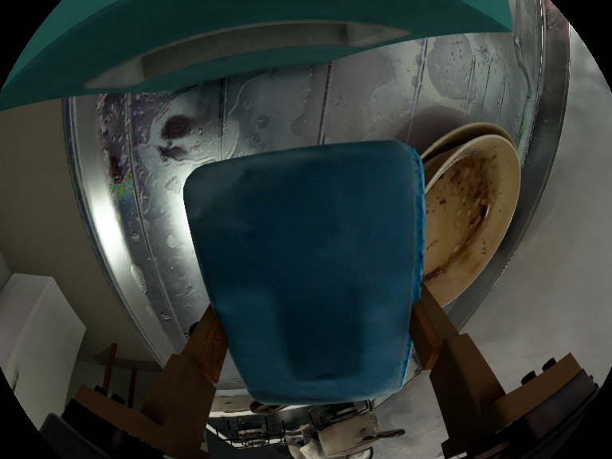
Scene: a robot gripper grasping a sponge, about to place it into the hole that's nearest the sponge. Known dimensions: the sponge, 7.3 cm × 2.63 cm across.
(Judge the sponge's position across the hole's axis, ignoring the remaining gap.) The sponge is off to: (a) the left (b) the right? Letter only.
b

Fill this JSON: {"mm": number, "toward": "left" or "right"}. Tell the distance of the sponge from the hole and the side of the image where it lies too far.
{"mm": 10.4, "toward": "right"}

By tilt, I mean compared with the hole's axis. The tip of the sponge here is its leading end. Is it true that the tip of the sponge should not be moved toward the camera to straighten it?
No

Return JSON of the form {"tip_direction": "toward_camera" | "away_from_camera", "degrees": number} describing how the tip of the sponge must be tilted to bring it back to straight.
{"tip_direction": "toward_camera", "degrees": 19}

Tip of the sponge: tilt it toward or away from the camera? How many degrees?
Toward, 19°
